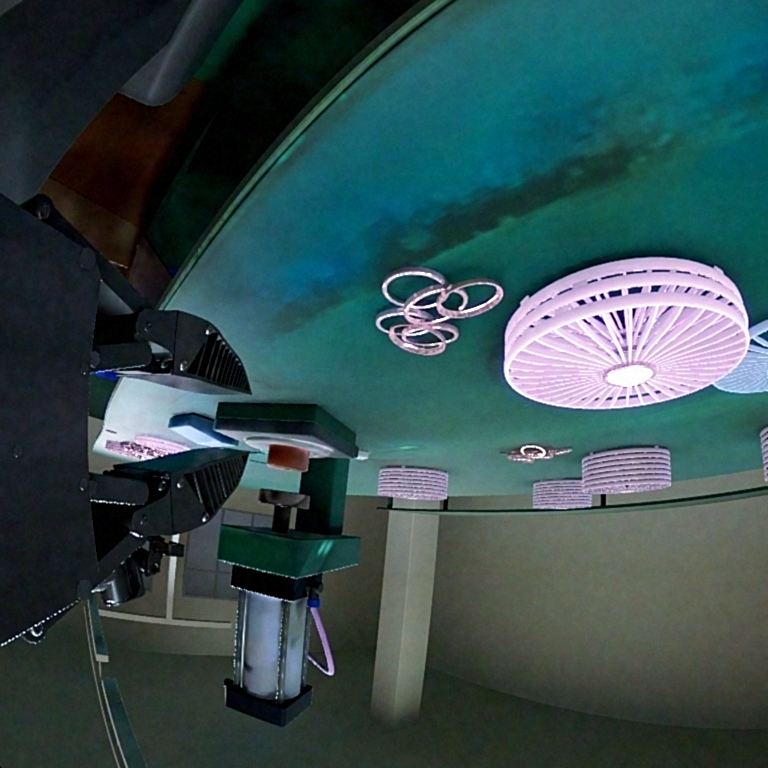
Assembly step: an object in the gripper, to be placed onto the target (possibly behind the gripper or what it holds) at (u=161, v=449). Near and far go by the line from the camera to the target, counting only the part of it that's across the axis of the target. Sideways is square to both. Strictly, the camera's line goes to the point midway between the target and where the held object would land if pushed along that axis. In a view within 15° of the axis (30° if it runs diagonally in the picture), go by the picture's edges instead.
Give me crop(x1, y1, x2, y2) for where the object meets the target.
crop(100, 410, 200, 510)
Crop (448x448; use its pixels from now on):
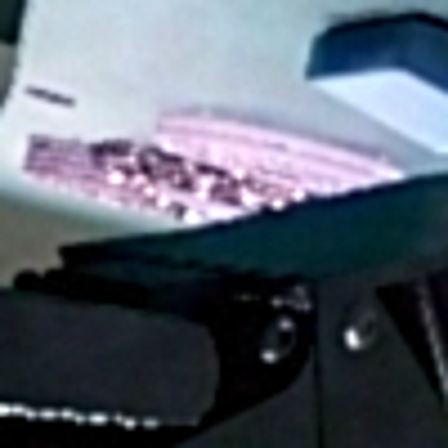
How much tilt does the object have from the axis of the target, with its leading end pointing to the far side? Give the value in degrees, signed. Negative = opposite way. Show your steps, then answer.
If it were straight, the object would be seen about 86° from end-on
It's seen about 90° from end-on
Its back end leans 90 - 86 = 4° to the far side, so its leading end points to the near side
=> -4
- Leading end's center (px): (287, 216)
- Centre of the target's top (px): (274, 178)
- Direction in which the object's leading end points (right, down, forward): [0.17, -0.94, 0.30]
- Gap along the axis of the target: 19.0 mm
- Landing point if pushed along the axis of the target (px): (293, 180)
